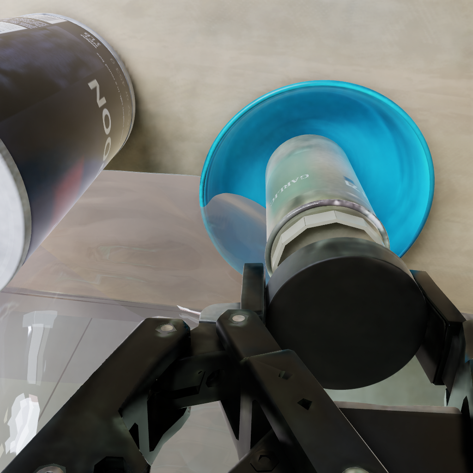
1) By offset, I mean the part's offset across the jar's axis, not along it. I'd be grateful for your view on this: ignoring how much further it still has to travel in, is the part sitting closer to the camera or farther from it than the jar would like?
closer

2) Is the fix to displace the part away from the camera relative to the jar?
Yes

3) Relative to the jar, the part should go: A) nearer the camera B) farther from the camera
B

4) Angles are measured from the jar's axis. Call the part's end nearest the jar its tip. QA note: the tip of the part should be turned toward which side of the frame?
Right

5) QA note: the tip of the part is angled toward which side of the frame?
Left

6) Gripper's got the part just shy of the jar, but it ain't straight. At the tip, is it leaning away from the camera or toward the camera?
Away

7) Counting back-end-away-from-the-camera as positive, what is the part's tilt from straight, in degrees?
-3.8 degrees

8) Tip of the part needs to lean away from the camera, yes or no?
No
